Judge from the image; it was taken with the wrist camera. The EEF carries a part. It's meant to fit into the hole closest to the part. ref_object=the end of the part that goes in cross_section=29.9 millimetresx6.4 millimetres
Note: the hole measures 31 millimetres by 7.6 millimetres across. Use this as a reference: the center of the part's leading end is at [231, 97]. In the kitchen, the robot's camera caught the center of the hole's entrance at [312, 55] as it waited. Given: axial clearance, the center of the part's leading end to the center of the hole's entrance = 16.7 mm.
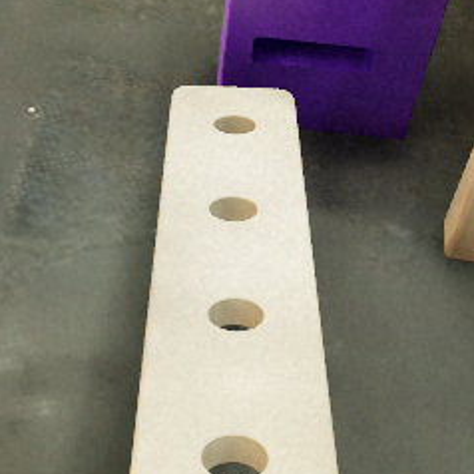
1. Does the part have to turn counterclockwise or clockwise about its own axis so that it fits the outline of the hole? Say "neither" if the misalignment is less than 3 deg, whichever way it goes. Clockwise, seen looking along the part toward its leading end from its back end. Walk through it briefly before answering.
Across its leading end, its midline runs from [178, 95] to [285, 99]
Matched to the hole, that would run from [178, 91] to [284, 103]
So it's rolled about 4° counterclockwise
Answer: clockwise
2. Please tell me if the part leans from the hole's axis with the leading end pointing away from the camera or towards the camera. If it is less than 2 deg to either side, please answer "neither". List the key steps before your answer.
Leading end at [231, 97]
50 mm back along its center line: [231, 199]
If it were straight, that would be at [226, 243]
The difference has a component of 39.8 px towards the camera
At about 3.38 px/mm, that's 39.8 / 3.38 = 11.8 mm
Its back end leans asin(11.8 / 50) = 14° that way, so its leading end points away from the camera
Answer: away
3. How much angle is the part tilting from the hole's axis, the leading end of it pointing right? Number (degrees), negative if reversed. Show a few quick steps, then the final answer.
Leading end at [231, 97]
50 mm back along its center line: [231, 199]
If it were straight, that would be at [226, 243]
The difference has a component of 7.0 px right
At about 4.65 px/mm, that's 7.0 / 4.65 = 1.5 mm
Its back end leans asin(1.5 / 50) = 2° that way, so its leading end points left
Answer: -2
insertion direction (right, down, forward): [0.03, -0.82, 0.57]
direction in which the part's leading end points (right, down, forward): [0.01, -0.66, 0.75]
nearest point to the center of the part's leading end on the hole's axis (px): [314, 96]
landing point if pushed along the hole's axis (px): [232, 55]
